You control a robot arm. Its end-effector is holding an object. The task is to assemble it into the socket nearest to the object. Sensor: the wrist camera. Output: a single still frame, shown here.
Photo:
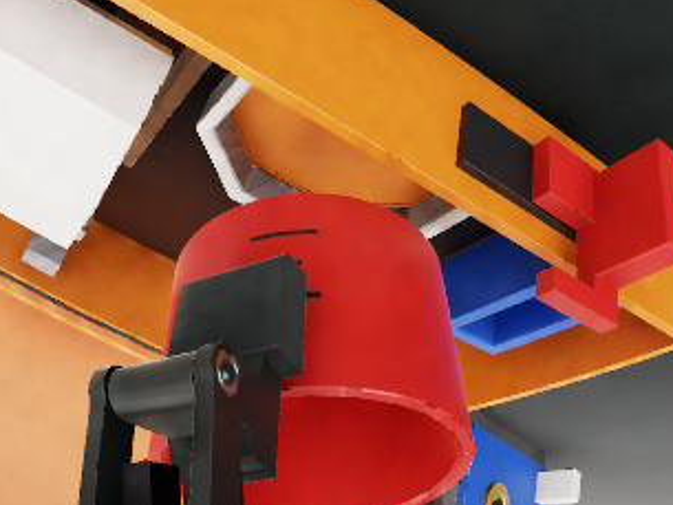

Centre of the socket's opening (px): (340, 169)
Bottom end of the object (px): (308, 290)

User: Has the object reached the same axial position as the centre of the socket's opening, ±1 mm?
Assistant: No
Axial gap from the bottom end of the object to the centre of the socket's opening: 32.7 mm
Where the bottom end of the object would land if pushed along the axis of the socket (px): (338, 170)

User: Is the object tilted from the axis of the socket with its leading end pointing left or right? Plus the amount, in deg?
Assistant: Left, 11.7°

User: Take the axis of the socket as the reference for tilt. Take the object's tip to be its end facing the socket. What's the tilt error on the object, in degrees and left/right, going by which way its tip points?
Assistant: 11.7° left

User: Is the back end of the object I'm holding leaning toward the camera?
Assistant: Yes.

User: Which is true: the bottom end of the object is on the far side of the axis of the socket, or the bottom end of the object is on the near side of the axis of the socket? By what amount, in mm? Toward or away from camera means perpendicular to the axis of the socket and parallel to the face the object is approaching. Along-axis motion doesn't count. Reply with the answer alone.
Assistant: Far side, 0.3 mm
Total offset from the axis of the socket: 0.5 mm
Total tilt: 18.8°
